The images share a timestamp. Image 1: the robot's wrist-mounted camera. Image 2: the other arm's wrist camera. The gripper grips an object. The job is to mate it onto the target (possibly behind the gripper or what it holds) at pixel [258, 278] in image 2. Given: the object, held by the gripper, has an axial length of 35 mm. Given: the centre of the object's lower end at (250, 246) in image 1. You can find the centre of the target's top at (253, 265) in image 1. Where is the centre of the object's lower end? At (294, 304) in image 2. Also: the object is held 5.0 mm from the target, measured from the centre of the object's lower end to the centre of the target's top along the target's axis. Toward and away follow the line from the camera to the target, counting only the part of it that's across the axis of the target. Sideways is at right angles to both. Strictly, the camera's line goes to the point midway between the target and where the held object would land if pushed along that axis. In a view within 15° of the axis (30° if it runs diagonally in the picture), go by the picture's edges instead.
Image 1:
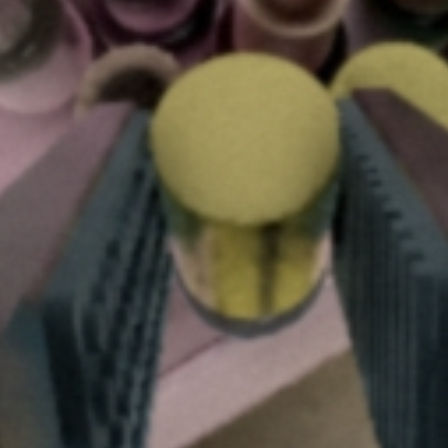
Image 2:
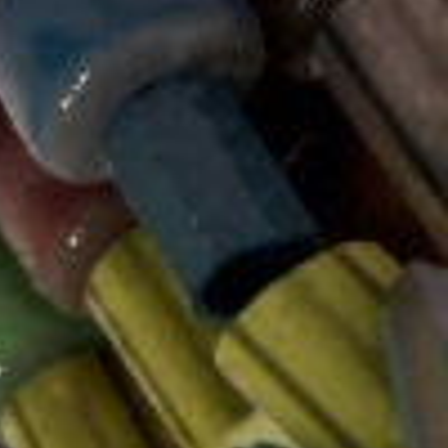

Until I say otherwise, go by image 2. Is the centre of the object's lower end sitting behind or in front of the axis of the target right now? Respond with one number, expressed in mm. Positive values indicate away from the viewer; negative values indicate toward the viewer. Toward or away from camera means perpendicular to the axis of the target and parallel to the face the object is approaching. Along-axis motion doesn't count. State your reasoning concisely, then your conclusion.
Leading end at (294, 304), target at (258, 278)
Gap along the axis ≈ 5.0 mm
Pushed straight on, it lands at (278, 279)
Its miss has a component of 10.0 px away from the viewer
Scale that way ≈ 4.79 px/mm
Offset = 10.0 / 4.79 = 2.1 mm
Final answer: 2.1
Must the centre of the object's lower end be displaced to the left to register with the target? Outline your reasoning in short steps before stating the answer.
Leading end at (294, 304), target at (258, 278)
Gap along the axis ≈ 5.0 mm
Pushed straight on, it lands at (278, 279)
Its miss has a component of 17.0 px to the right
Scale that way ≈ 9.69 px/mm
Offset = 17.0 / 9.69 = 1.8 mm
Final answer: Yes
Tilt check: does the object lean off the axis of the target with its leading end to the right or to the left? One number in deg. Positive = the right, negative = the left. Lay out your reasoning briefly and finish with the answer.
Leading end at (294, 304)
10 mm back along its center line: (348, 357)
If it were straight, that would be at (327, 358)
The difference has a component of 18.6 px to the right
At about 9.93 px/mm, that's 18.6 / 9.93 = 1.9 mm
Its tail end leans asin(1.9 / 10) = 11° that way, so its leading end points to the left
Final answer: -11
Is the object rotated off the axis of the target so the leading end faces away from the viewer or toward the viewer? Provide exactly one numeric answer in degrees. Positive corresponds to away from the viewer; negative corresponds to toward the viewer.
-16
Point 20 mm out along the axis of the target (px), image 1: (255, 268)
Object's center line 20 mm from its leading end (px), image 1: (248, 190)
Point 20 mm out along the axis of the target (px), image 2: (322, 384)
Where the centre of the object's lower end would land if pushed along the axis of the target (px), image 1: (250, 246)
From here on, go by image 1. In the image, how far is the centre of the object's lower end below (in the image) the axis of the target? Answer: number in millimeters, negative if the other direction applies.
-2.7
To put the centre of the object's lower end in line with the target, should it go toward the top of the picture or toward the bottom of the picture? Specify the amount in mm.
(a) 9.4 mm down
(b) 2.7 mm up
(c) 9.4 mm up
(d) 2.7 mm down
d
